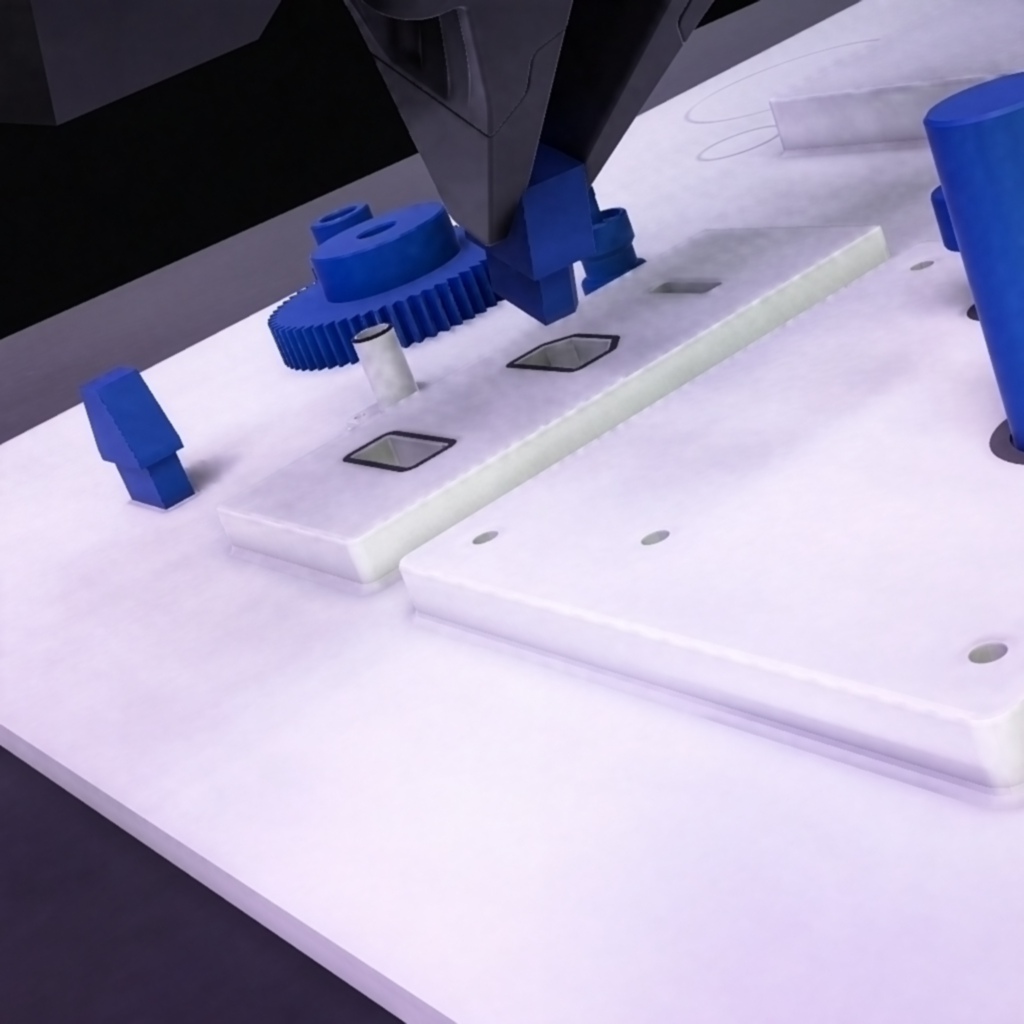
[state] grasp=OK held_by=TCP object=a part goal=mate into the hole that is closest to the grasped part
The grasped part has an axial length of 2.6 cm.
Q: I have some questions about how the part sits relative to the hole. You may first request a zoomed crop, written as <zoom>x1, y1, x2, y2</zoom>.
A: <zoom>410, 180, 680, 450</zoom>
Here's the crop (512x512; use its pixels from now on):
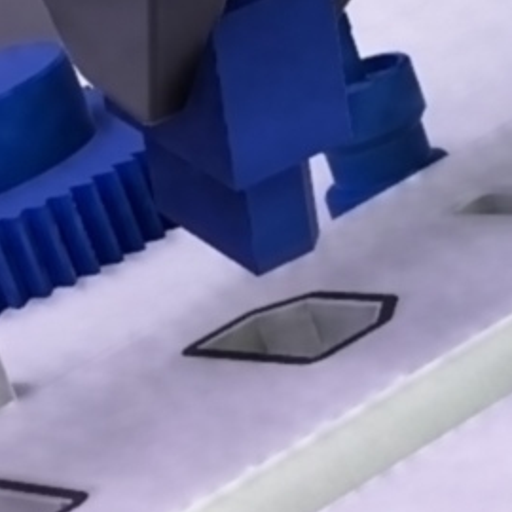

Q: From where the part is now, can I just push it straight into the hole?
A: No. Swing the part's upper end 10° to the left and 16° further from the camera, pivoting on its bottom. Move the part 1.7 mm to the right and 5.4 mm further from the camera. Then guide it straight in.
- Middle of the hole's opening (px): (299, 326)
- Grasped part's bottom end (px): (242, 225)
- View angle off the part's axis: 60°
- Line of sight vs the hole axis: 74°
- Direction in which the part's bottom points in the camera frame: [0.14, 0.80, 0.59]
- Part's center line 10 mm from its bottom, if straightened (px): (204, 121)
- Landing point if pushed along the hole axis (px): (288, 348)
